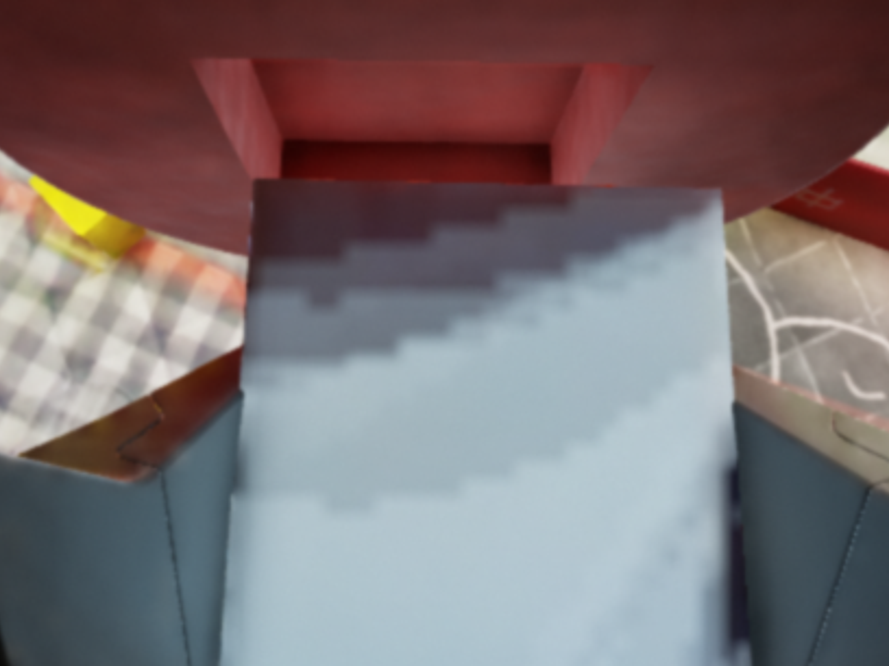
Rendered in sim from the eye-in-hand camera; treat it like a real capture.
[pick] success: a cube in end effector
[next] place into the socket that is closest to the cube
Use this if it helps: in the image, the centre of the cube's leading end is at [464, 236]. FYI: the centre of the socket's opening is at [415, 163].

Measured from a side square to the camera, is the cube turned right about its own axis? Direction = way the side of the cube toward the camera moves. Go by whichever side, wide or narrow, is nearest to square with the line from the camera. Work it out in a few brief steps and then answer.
Across its leading end, its midline runs from [289, 232] to [640, 239]
Square to the camera, that would run from [292, 235] to [645, 236]
So it's rolled about 5° right
So: yes
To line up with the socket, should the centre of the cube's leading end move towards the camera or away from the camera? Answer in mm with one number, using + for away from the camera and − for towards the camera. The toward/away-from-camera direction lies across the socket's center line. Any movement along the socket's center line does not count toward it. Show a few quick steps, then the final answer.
Leading end at [464, 236], socket at [415, 163]
Gap along the axis ≈ 12.2 mm
Pushed straight in, it lands at [463, 170]
Its miss has a component of 7.0 px away from the camera
Scale that way ≈ 2.5 px/mm
Offset = 7.0 / 2.5 = 2.8 mm
So: -2.8
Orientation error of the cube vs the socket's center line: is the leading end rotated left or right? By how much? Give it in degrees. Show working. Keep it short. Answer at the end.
Leading end at [464, 236]
50 mm back along its center line: [461, 547]
If it were straight, that would be at [465, 553]
The difference has a component of 3.2 px left
At about 6.59 px/mm, that's 3.2 / 6.59 = 0.5 mm
Its rear end leans asin(0.5 / 50) = 1° that way, so its leading end points right
So: right, 1°
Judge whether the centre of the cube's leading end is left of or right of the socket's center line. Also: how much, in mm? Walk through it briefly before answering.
Leading end at [464, 236], socket at [415, 163]
Gap along the axis ≈ 12.2 mm
Pushed straight in, it lands at [463, 170]
Its miss has a component of 48.2 px right
Scale that way ≈ 5.8 px/mm
Offset = 48.2 / 5.8 = 8.3 mm
So: right, 8.3 mm
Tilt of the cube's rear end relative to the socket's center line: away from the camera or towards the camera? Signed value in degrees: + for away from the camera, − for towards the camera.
6
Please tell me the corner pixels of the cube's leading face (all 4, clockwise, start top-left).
[248, 176], [725, 186], [591, 271], [314, 264]
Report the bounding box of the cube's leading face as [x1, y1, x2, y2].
[248, 176, 725, 271]
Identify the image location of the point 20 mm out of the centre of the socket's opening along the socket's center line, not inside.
[413, 275]
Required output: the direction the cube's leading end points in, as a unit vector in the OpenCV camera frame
[0.03, -0.99, 0.17]
